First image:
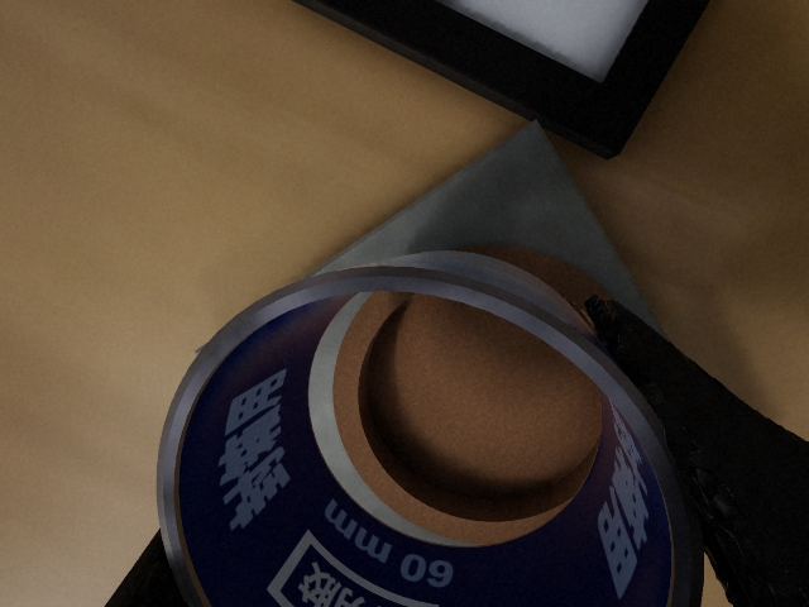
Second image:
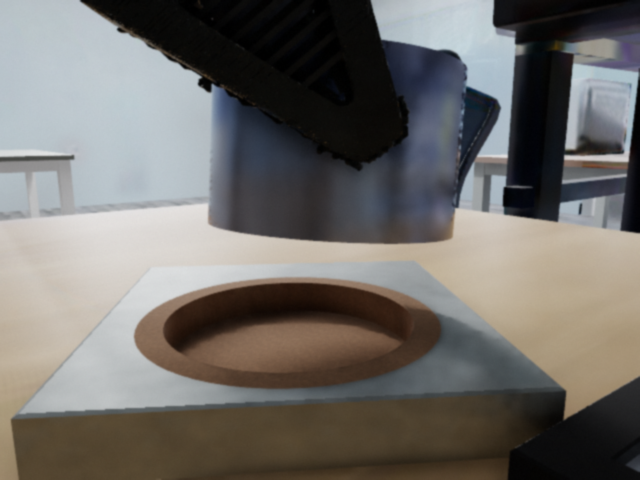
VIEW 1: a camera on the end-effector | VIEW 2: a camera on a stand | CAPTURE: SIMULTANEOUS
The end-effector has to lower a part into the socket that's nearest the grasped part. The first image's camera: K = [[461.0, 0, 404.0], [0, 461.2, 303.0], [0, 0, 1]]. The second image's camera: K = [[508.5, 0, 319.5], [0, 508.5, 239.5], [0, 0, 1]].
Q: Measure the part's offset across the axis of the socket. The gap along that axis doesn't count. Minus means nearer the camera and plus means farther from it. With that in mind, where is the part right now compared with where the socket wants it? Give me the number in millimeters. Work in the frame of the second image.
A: +5.8 mm
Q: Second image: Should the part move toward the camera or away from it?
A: toward
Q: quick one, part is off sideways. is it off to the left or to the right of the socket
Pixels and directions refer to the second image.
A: to the right
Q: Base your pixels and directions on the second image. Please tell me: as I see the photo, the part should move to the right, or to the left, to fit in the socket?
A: To the left
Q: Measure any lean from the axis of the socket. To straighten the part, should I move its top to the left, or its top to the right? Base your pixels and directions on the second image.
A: Top to the left
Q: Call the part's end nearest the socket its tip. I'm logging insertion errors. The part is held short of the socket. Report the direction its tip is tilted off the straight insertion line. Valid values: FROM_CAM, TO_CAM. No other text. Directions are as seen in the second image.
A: TO_CAM
